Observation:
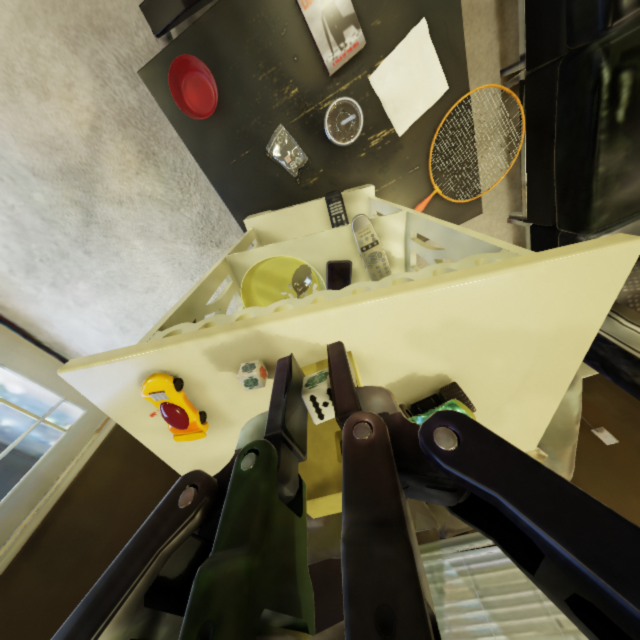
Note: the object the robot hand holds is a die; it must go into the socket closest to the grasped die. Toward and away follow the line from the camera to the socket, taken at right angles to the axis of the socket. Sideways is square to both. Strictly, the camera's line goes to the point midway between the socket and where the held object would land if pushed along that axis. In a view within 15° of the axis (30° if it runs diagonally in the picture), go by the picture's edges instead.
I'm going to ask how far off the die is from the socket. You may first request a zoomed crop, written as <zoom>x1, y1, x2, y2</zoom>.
<zoom>280, 350, 410, 480</zoom>
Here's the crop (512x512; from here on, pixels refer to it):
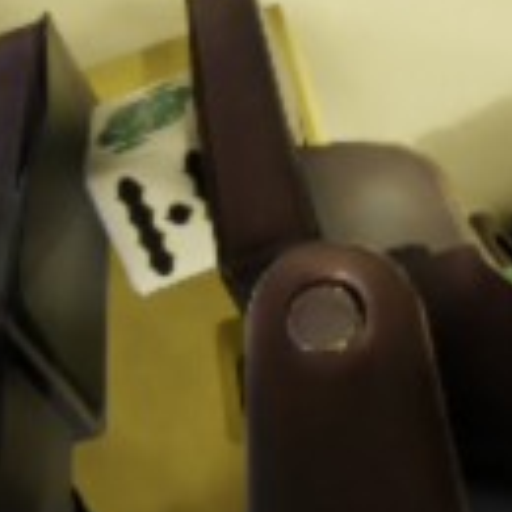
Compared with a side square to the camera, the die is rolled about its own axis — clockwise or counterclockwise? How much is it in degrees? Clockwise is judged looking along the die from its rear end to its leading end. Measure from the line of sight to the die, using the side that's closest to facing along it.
Clockwise, 7°
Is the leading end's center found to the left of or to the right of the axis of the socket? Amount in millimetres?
0 mm
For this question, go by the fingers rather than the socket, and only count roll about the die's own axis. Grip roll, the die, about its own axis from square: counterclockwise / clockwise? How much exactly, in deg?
Counterclockwise, 9°
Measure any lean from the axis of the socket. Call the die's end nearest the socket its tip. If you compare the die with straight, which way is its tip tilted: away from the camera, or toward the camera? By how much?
Toward the camera, 17 degrees
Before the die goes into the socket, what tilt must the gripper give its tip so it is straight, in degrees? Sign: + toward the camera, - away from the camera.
-17°
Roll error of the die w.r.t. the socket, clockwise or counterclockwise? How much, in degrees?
Counterclockwise, 8°
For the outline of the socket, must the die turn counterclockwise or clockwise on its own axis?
Clockwise
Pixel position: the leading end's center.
[197, 231]
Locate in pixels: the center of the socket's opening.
[278, 365]
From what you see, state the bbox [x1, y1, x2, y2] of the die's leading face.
[130, 170, 275, 302]
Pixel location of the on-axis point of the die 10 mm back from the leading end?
[166, 159]
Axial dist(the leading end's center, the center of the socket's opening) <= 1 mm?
No
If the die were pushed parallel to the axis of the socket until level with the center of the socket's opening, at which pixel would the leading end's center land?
[277, 367]
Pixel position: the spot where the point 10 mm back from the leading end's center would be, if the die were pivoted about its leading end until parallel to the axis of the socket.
[166, 179]
